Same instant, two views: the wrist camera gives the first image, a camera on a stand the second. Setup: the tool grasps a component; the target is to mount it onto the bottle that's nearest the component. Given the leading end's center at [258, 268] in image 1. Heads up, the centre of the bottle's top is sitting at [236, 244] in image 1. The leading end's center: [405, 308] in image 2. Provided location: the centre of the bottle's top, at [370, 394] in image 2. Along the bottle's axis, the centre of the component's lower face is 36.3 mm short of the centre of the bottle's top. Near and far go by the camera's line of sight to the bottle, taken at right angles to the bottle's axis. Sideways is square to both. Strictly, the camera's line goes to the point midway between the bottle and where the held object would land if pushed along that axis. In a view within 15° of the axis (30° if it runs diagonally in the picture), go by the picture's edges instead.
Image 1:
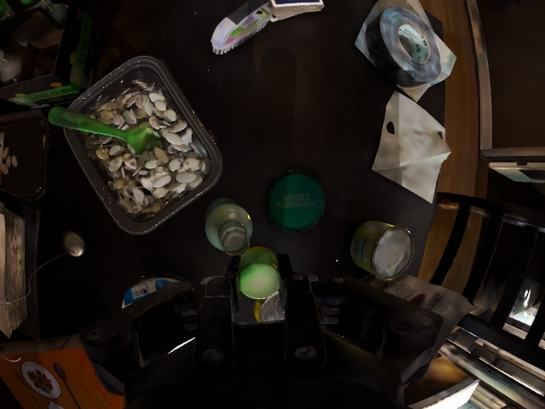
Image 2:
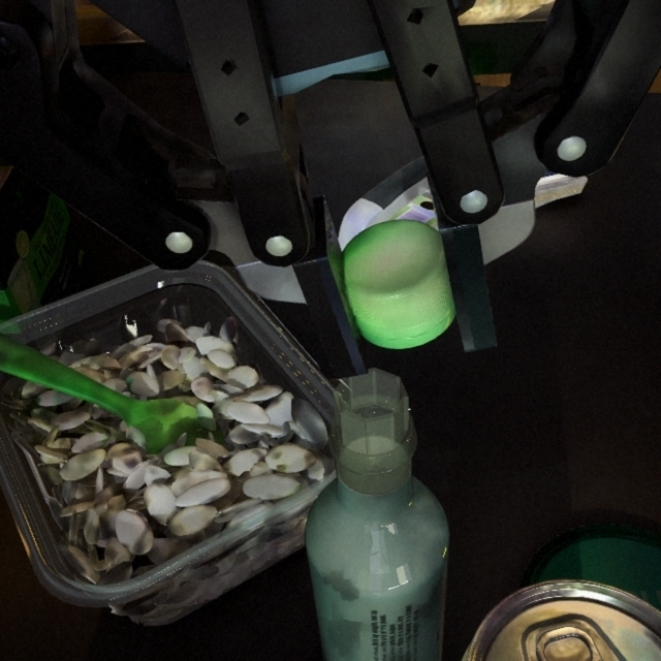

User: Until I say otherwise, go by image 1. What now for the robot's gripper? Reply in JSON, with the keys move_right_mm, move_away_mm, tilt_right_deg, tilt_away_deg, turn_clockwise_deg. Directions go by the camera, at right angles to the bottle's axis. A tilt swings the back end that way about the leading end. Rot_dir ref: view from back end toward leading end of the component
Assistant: {"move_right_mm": -5.8, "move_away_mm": -9.6, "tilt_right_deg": 12, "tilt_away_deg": -1, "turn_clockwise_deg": 0}
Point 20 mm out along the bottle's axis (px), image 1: [240, 252]
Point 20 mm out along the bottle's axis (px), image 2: [368, 341]
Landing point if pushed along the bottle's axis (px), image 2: [405, 410]
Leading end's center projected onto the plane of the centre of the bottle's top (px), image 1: [249, 252]

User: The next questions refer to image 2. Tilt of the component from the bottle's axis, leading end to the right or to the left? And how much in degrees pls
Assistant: Right, 10°
